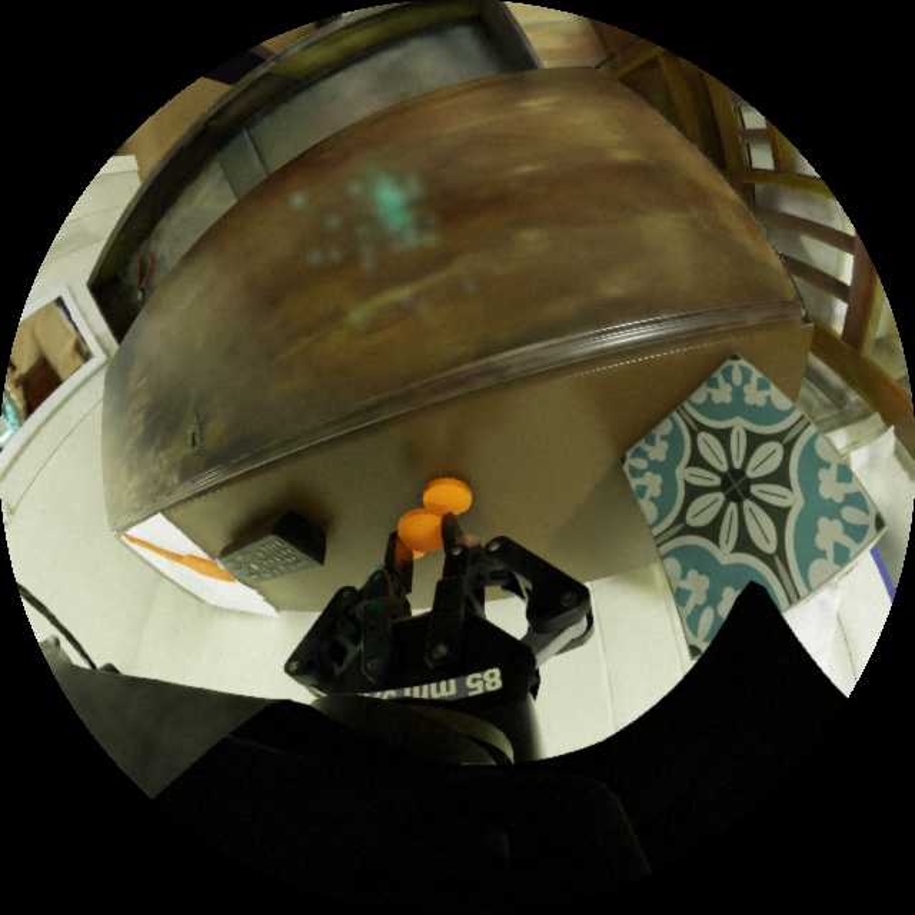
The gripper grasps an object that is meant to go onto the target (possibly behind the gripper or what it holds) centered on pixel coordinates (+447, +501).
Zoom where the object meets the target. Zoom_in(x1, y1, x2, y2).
zoom_in(320, 440, 470, 590)
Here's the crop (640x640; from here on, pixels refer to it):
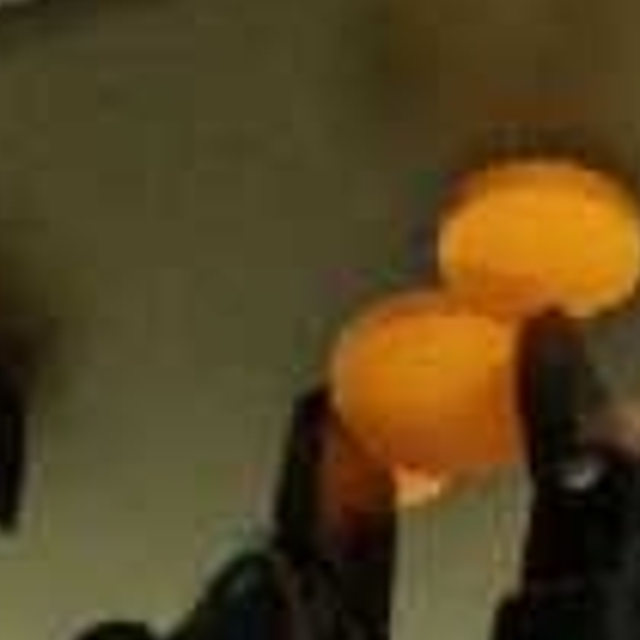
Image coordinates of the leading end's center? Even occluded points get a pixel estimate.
[440, 371]
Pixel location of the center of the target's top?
[540, 260]
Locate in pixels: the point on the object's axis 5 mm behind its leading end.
[442, 394]
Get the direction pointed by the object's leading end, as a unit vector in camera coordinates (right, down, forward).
[-0.12, -0.49, 0.86]
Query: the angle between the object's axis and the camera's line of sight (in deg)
42
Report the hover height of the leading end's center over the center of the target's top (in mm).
21
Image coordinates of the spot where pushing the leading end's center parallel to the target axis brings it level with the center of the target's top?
[451, 261]
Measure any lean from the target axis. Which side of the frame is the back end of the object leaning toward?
Right
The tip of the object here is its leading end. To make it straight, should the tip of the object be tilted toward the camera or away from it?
The tip should be tilted 14° toward the camera.
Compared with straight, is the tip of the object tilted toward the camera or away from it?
The tip is tilted 14° away from the camera.
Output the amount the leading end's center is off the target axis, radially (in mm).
14
